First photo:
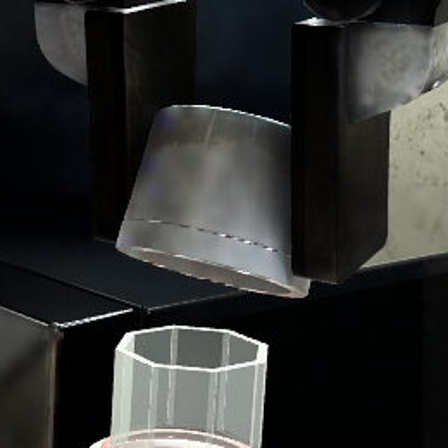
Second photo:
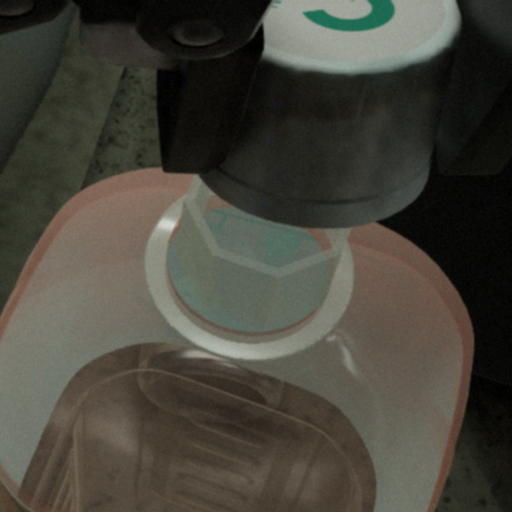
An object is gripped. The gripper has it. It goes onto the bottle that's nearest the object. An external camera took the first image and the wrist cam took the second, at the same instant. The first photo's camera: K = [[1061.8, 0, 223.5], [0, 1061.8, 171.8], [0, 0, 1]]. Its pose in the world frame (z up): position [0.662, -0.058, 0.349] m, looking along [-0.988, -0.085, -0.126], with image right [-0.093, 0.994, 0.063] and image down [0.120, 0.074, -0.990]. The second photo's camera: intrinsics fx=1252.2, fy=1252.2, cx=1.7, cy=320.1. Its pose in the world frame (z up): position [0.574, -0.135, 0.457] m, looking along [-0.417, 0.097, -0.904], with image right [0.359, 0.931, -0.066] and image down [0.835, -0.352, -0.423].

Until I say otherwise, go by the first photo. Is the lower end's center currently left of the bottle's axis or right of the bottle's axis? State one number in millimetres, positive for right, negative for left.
+1.9

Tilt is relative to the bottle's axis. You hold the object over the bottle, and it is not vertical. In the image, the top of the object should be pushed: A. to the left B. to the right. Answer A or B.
A

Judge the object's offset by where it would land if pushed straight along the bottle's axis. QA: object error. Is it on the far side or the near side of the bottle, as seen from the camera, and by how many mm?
Near side, 2.3 mm

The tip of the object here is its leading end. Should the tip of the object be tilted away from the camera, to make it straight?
Yes
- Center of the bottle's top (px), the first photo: (193, 347)
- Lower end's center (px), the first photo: (210, 273)
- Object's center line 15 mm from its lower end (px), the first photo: (233, 181)
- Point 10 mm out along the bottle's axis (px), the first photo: (197, 286)
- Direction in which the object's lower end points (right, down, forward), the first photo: [-0.24, 0.95, -0.19]
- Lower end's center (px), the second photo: (307, 157)
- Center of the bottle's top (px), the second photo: (273, 199)
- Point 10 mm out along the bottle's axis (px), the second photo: (283, 161)
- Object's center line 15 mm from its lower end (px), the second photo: (324, 60)
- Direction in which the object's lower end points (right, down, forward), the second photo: [0.03, 0.72, 0.70]
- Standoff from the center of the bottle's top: 12.7 mm
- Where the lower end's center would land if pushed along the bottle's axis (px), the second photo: (294, 206)
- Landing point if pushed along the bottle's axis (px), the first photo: (205, 352)
